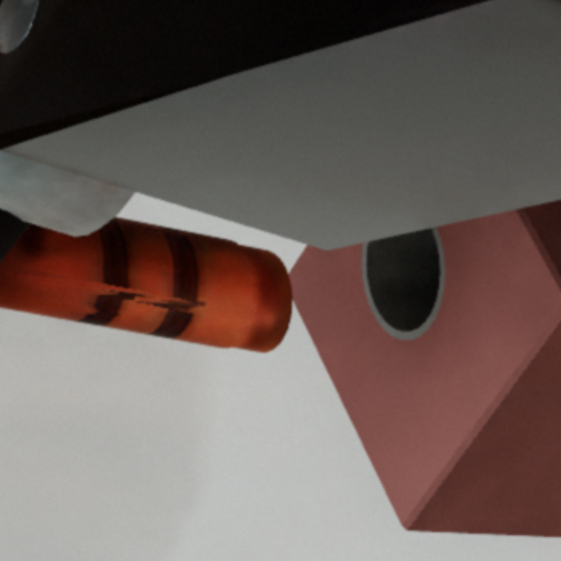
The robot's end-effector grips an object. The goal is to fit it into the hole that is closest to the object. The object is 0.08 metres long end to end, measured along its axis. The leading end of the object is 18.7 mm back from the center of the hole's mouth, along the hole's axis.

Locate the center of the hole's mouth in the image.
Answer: (402, 266)
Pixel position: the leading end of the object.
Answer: (270, 302)
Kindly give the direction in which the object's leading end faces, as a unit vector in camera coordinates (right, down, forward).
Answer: [0.86, 0.15, 0.48]
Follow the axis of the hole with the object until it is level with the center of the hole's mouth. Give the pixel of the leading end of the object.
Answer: (447, 318)
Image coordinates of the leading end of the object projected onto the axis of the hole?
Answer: (228, 249)
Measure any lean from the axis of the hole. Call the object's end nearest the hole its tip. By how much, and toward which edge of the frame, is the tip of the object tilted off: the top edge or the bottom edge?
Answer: 5° toward the bottom edge
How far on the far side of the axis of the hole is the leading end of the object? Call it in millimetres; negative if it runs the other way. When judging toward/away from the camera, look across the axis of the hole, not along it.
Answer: -7
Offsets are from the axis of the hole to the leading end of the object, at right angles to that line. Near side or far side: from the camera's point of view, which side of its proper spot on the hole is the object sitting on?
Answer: Near side
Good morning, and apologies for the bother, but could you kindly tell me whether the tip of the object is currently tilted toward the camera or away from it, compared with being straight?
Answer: Toward
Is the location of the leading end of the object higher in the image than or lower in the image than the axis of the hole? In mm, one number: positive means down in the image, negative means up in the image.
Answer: 4
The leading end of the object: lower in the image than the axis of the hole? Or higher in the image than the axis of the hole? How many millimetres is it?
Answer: 4 mm lower
